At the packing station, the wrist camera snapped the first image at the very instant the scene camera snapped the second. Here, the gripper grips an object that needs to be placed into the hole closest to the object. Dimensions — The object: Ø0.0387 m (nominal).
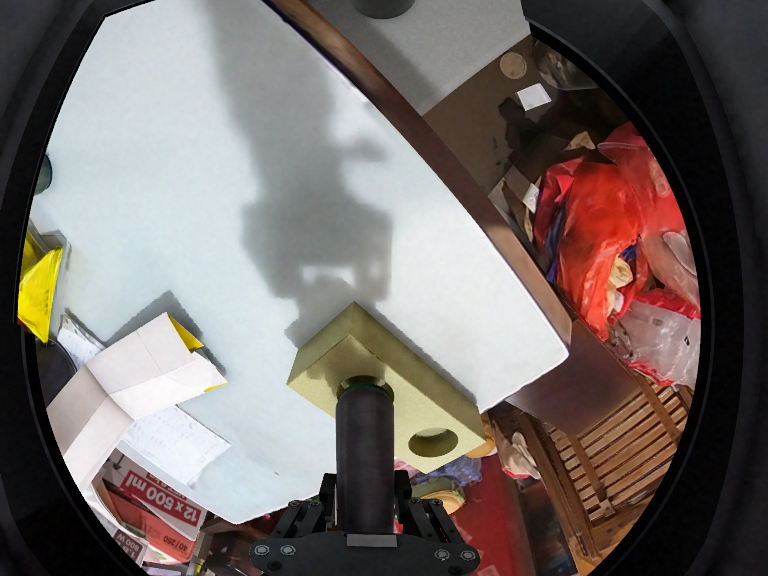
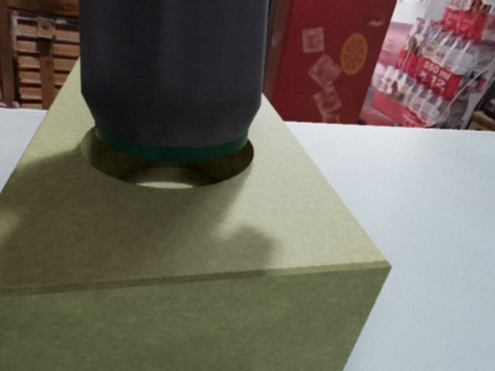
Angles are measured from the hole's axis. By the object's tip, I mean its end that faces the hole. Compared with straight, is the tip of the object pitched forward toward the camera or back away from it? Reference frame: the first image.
The tip is pitched forward toward the camera.

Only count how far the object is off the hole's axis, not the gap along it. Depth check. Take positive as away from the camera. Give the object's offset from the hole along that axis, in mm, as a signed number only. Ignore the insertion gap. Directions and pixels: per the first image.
+0.7

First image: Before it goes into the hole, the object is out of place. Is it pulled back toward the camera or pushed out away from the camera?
Pushed out

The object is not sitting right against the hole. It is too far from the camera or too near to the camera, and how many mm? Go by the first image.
Too far from the camera, by 0.7 mm.

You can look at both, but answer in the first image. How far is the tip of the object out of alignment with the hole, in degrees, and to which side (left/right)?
3 degrees, left
